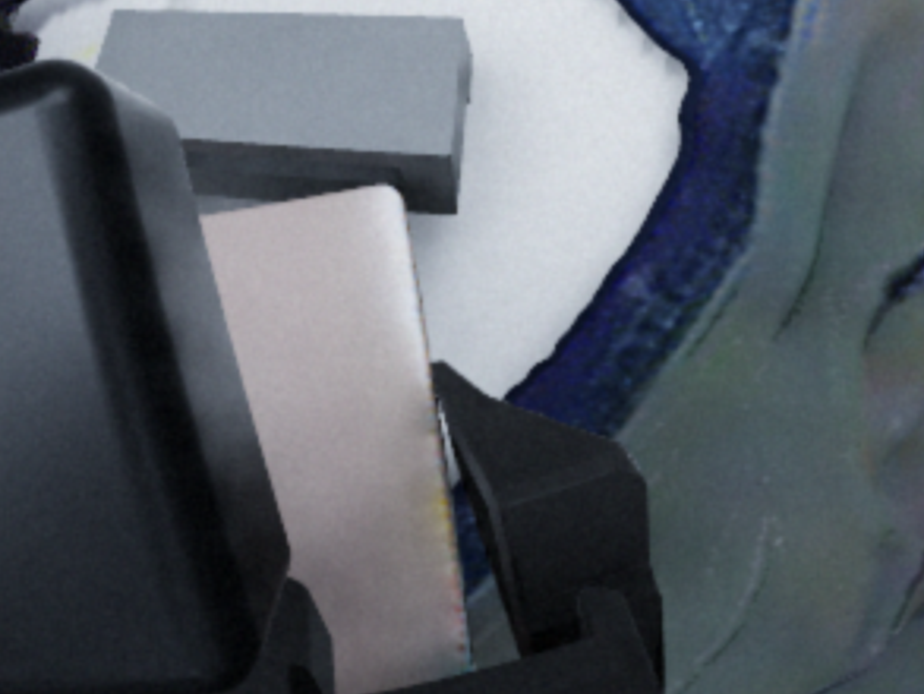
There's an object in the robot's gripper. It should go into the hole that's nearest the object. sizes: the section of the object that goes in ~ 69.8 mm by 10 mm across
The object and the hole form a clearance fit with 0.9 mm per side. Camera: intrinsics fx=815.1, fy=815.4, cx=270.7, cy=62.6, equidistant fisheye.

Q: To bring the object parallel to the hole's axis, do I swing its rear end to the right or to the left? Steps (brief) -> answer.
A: Leading end at (266, 210)
50 mm back along its center line: (284, 405)
If it were straight, that would be at (227, 404)
The difference has a component of 54.9 px to the right
At about 4.29 px/mm, that's 54.9 / 4.29 = 12.8 mm
Its rear end leans asin(12.8 / 50) = 15° that way, so its leading end points to the left
Answer: left

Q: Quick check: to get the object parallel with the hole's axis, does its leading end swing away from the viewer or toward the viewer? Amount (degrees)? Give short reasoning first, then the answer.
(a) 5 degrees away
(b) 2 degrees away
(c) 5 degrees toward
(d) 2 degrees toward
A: If it were straight, the object would be seen about 72° from end-on
It's seen about 67° from end-on
Its rear end leans 72 - 67 = 5° toward the viewer, so its leading end points away from the viewer
Answer: c

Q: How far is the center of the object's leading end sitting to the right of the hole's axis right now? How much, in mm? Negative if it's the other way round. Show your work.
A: Leading end at (266, 210), hole at (266, 166)
Gap along the axis ≈ 12.5 mm
Pushed straight in, it lands at (274, 165)
Its miss has a component of 7.9 px to the right
Scale that way ≈ 3.85 px/mm
Offset = 7.9 / 3.85 = 2.1 mm
Answer: +2.1

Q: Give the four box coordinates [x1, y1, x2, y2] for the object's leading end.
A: [138, 179, 395, 236]

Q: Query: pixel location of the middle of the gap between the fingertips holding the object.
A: (280, 423)

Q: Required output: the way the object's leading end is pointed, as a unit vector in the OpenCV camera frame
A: [-0.09, -0.83, 0.55]

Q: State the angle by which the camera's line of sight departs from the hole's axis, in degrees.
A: 69
